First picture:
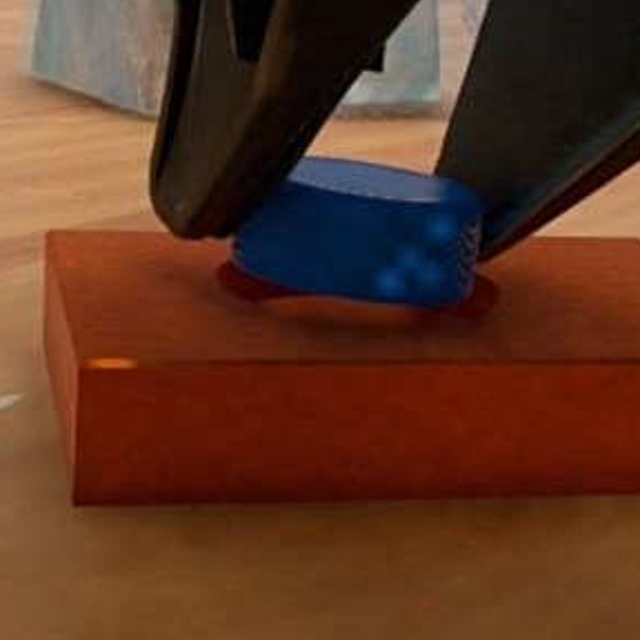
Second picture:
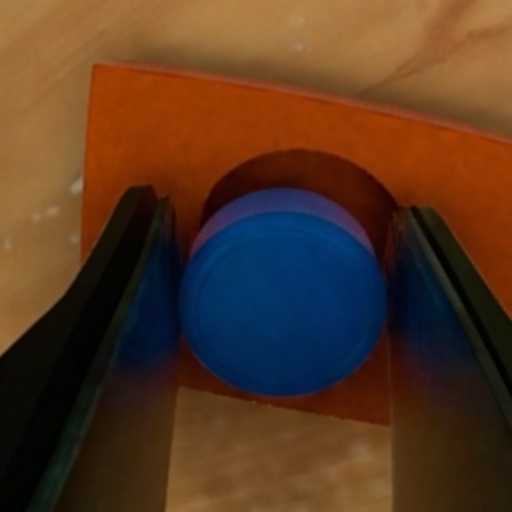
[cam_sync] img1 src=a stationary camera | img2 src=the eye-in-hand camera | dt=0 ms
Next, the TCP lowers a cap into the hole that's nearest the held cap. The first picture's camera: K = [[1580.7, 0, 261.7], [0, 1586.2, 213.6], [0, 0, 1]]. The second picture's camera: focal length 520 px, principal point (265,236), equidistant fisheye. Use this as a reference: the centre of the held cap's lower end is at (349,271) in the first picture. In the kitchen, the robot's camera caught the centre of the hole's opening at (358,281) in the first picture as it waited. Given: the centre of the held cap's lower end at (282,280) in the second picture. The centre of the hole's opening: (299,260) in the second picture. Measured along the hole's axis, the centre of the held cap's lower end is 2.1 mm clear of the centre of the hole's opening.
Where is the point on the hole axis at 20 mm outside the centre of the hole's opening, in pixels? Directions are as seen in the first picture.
(369,125)
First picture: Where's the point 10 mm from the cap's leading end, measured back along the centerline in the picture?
(362,193)
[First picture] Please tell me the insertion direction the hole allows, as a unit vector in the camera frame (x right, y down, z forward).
[-0.06, 0.97, 0.22]
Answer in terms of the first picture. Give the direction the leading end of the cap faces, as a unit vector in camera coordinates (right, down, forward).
[-0.14, 0.97, 0.19]
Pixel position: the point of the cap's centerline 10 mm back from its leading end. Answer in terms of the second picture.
(282,311)
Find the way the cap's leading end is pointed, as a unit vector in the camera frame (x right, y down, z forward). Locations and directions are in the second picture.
[0.03, -0.35, 0.93]
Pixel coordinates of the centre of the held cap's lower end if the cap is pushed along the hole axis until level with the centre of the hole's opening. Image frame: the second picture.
(283,274)
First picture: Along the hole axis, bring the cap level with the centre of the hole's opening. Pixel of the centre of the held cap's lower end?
(348,288)
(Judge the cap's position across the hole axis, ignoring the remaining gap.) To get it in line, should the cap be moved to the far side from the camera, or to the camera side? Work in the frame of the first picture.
To the far side from the camera, 4 mm.
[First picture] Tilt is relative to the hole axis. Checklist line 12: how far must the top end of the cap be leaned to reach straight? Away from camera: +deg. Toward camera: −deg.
-2°
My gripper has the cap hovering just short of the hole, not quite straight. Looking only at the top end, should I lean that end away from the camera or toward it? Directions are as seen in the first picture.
Toward the camera.
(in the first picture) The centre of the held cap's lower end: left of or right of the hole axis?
Left
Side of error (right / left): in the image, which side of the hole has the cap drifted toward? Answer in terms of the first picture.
Left
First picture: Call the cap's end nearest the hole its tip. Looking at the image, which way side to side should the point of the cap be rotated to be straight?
Right
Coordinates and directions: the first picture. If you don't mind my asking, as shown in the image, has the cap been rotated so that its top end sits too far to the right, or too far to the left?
Its top end sits 4° too far to the right.
